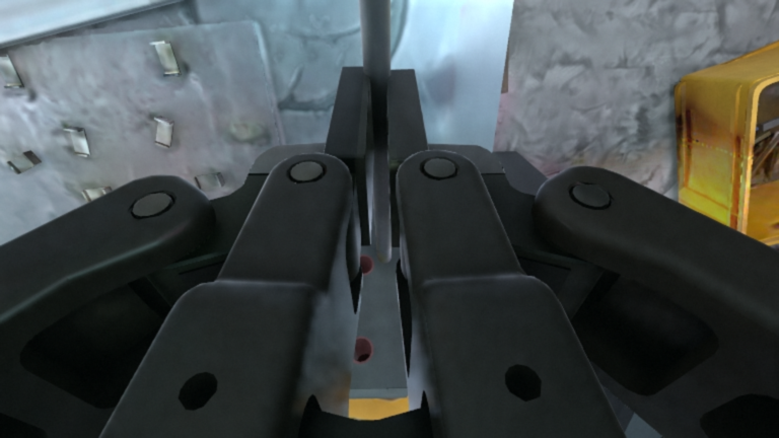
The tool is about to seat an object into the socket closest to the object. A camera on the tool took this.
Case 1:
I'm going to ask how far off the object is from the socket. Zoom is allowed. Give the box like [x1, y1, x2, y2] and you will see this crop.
[320, 200, 430, 310]
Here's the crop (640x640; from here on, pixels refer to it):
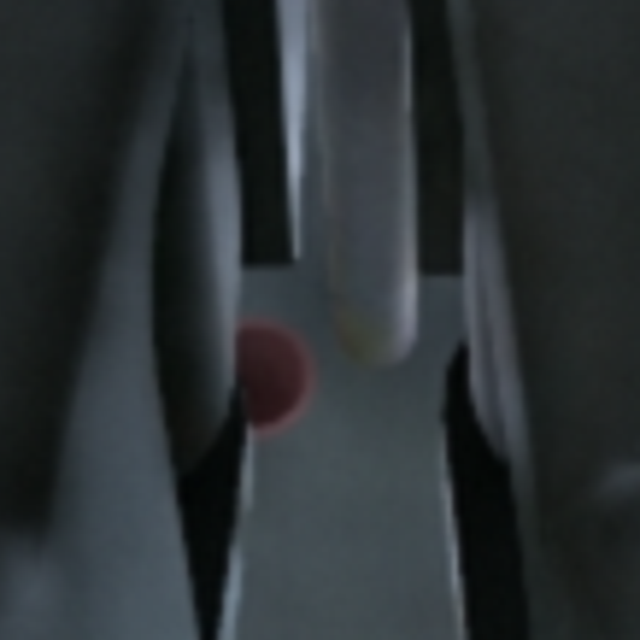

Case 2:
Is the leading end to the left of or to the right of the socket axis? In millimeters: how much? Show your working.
Leading end at (375,335), socket at (251,376)
Gap along the axis ≈ 0.5 mm
Pushed straight in, it lands at (375,338)
Its miss has a component of 127.8 px to the right
Scale that way ≈ 13.35 px/mm
Offset = 127.8 / 13.35 = 9.6 mm
Final answer: right, 9.6 mm

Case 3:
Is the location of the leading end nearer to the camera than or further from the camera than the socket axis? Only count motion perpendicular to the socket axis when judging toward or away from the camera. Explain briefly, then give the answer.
Leading end at (375,335), socket at (251,376)
Gap along the axis ≈ 0.5 mm
Pushed straight in, it lands at (375,338)
Its miss has a component of 23.9 px further from the camera
Scale that way ≈ 12.03 px/mm
Offset = 23.9 / 12.03 = 2.0 mm
Final answer: further
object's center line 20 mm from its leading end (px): (370,196)
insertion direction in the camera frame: [0.01, 0.54, 0.84]
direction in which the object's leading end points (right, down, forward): [0.01, 0.56, 0.83]
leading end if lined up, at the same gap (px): (250,373)
